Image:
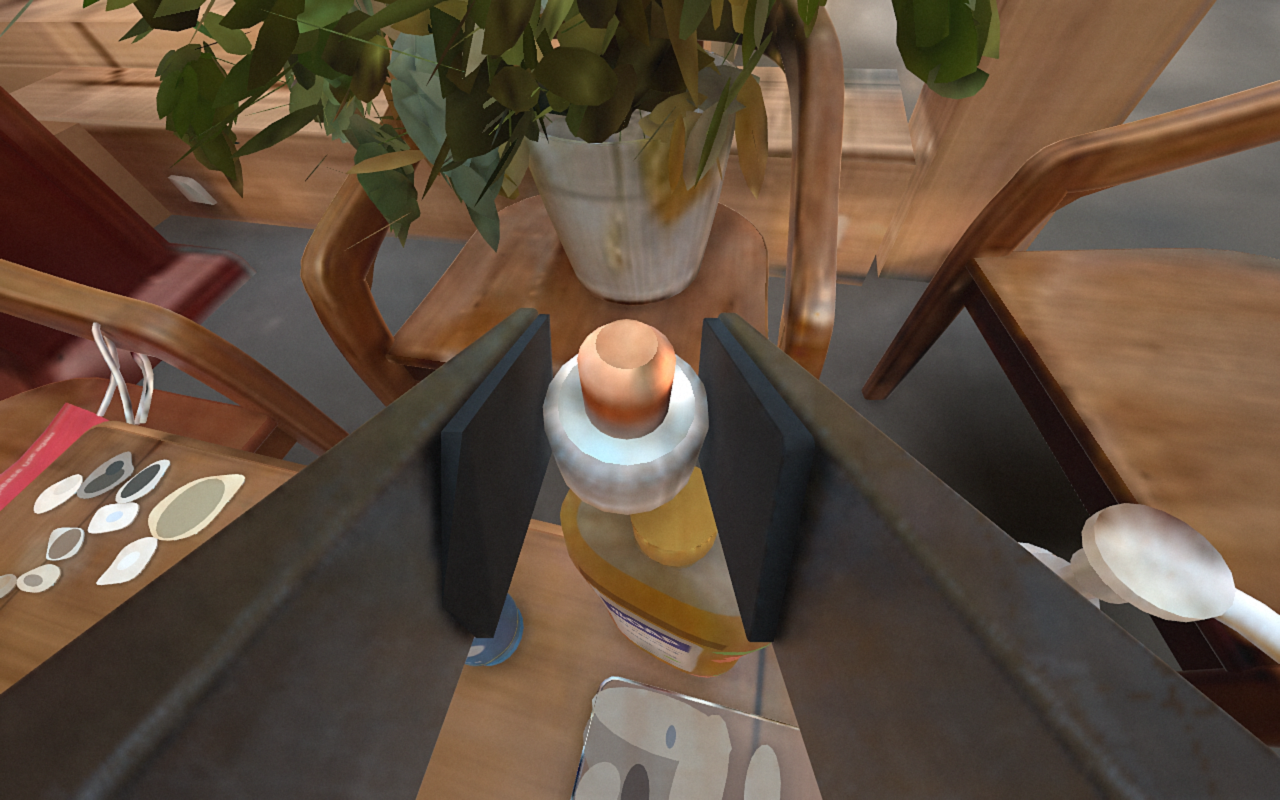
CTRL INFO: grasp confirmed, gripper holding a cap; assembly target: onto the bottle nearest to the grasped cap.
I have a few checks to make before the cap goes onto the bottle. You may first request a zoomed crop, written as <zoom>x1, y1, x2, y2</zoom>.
<zoom>480, 230, 880, 630</zoom>
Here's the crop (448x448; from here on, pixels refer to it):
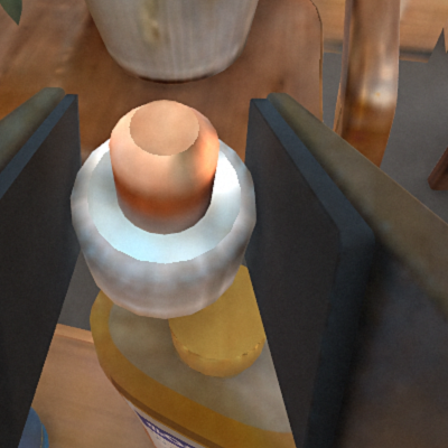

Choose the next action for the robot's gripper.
Swing the cap's tail end 5 degrees left and 5 degrees away from the camera, pivoting on its bottom. Shift the cap 10.3 mm right and 3.3 mm towards the camera. Then push it straight on.

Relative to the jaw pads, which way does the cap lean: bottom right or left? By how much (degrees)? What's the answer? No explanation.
1 degree right
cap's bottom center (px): (164, 240)
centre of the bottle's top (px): (218, 306)
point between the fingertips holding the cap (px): (164, 168)
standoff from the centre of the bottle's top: 28.7 mm
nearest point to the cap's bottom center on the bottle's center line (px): (218, 250)
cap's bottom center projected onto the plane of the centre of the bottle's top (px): (174, 297)
